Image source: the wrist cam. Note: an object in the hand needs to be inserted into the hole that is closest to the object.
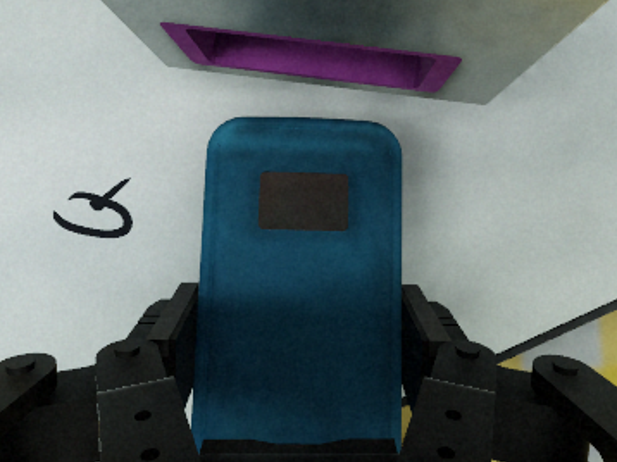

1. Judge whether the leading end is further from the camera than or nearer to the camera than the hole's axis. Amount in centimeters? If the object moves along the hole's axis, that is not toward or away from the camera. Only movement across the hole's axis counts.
further, 3.3 cm
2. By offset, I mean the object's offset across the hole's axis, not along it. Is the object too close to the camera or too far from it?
Too far
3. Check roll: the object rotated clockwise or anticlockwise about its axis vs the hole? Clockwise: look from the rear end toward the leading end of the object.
clockwise
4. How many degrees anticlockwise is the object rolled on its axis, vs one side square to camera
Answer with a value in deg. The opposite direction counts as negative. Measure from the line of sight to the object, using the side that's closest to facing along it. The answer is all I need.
-0.4
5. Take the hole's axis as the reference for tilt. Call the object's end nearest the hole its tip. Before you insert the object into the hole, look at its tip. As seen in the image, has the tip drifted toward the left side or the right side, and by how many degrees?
The left side, 6.0 degrees
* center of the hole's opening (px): (311, 60)
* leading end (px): (306, 124)
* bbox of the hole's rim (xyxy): [183, 28, 437, 88]
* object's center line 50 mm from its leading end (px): (300, 294)
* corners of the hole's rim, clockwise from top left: (183, 28), (437, 58), (419, 88), (209, 63)
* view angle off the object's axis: 77.7 deg
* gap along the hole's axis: 0.9 cm
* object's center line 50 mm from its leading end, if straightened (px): (282, 292)
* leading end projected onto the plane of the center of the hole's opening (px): (309, 96)
